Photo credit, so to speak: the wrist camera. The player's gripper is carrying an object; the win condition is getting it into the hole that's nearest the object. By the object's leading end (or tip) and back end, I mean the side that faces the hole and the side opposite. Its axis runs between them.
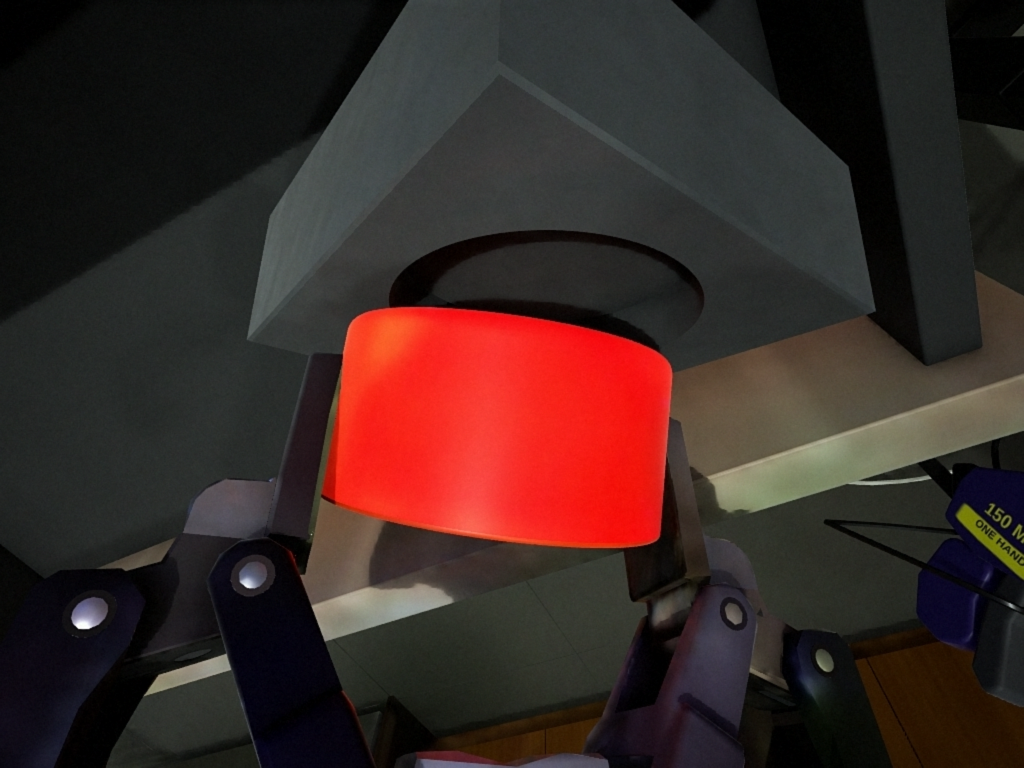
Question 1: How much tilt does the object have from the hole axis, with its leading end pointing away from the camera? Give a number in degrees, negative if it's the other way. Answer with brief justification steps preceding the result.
If it were straight, the object would be seen about 68° from end-on
It's seen about 81° from end-on
Its back end leans 81 - 68 = 13° away from the camera, so its leading end points towards the camera
Answer: -13

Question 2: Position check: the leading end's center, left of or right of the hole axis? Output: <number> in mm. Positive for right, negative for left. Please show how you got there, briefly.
Leading end at [511, 343], hole at [544, 316]
Gap along the axis ≈ 8.9 mm
Pushed straight in, it lands at [512, 306]
Its miss has a component of 31.3 px left
Scale that way ≈ 4.44 px/mm
Offset = 31.3 / 4.44 = 7.0 mm
Answer: -7.0

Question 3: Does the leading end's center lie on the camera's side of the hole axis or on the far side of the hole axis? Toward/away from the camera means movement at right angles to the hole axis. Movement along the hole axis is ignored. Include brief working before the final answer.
Leading end at [511, 343], hole at [544, 316]
Gap along the axis ≈ 8.9 mm
Pushed straight in, it lands at [512, 306]
Its miss has a component of 10.0 px towards the camera
Scale that way ≈ 1.93 px/mm
Offset = 10.0 / 1.93 = 5.2 mm
Answer: Camera's side

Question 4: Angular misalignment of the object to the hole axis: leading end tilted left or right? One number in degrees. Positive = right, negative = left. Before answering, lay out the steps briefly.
Leading end at [511, 343]
30 mm back along its center line: [492, 482]
If it were straight, that would be at [507, 482]
The difference has a component of 16.7 px left
At about 4.84 px/mm, that's 16.7 / 4.84 = 3.5 mm
Its back end leans asin(3.5 / 30) = 7° that way, so its leading end points right
Answer: 7
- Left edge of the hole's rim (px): [392, 314]
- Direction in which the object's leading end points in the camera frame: [0.14, -0.99, 0.08]
